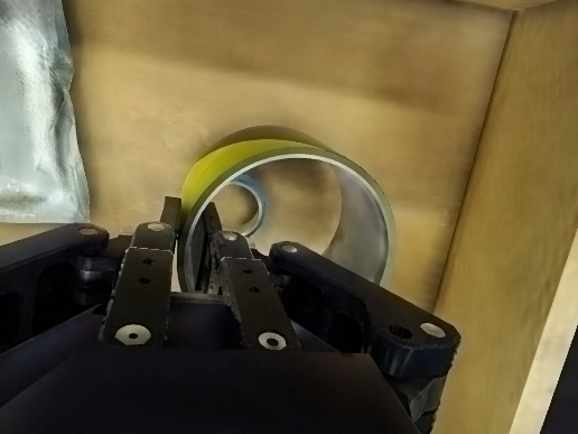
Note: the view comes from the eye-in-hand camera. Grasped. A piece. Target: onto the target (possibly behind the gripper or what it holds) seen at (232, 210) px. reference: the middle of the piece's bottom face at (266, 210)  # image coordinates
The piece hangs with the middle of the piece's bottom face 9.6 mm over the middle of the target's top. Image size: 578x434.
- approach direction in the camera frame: [-0.01, -0.19, 0.98]
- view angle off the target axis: 19°
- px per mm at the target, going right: 1.9
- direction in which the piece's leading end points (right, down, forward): [-0.18, -0.20, 0.96]
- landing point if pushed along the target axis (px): (266, 204)
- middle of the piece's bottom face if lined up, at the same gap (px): (230, 216)

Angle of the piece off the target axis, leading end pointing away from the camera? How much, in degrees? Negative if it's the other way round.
0

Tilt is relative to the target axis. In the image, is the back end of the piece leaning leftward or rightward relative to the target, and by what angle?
Rightward, 10°

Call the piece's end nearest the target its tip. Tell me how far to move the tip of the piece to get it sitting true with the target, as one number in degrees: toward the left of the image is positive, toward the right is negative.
-10°

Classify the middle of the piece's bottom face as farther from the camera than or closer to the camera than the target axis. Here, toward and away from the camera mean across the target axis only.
closer

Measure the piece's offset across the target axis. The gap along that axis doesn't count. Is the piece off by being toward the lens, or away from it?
Toward the lens, 4.7 mm.

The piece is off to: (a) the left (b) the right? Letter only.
b

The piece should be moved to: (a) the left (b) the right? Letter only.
a
